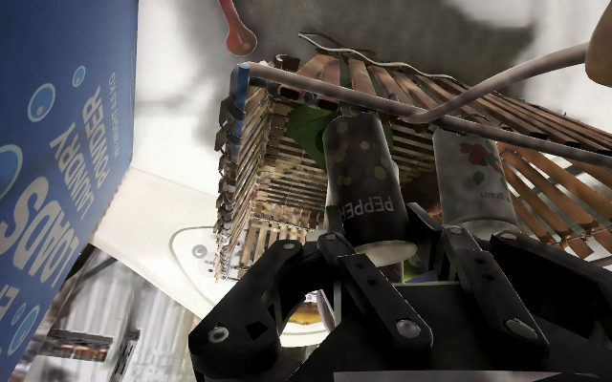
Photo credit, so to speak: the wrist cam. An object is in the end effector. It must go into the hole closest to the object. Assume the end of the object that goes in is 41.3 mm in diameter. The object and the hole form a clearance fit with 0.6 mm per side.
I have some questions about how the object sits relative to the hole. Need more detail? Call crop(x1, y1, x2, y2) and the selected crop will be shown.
crop(190, 10, 520, 340)
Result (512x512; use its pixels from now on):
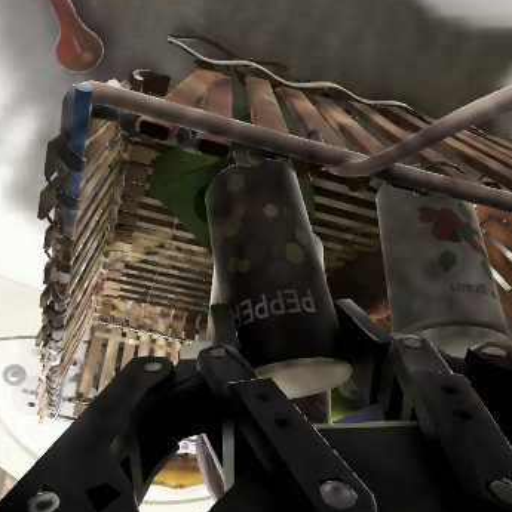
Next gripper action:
Tilt the object's back end 12 deg to the left and 3 deg nearer to the camera, pivoting on its leading end. Move the object 7 mm to the left and 22 mm further from the camera. Then slide it straight in.
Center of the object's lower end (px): [250, 189]
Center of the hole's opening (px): [234, 206]
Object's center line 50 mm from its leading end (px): [271, 285]
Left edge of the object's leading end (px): [205, 194]
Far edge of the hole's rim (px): [233, 232]
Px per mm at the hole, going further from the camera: 1.3
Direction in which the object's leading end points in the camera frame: [-0.09, -0.86, 0.50]
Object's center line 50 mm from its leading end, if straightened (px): [245, 283]
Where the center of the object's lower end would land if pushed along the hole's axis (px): [250, 175]
